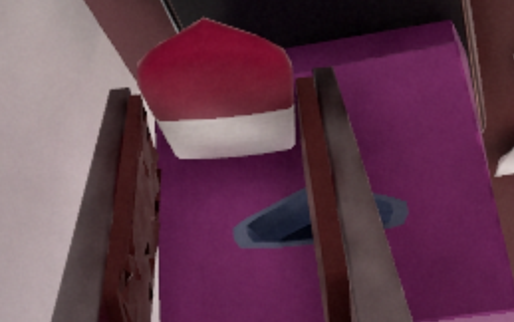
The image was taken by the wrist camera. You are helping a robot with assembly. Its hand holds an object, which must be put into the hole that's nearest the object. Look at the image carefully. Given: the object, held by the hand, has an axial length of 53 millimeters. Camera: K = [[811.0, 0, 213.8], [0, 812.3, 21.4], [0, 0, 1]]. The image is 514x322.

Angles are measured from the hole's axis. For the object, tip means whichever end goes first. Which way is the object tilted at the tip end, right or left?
Left

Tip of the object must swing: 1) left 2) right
2

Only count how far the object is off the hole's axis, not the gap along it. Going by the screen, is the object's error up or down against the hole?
The error is up on the screen.

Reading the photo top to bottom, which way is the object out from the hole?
Toward the top

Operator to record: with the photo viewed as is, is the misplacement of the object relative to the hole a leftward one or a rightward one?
Leftward

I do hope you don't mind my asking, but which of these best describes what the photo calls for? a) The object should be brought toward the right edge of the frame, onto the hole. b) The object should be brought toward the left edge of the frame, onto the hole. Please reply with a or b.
a

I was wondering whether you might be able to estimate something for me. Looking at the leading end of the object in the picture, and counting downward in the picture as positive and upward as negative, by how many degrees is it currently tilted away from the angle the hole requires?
-3°
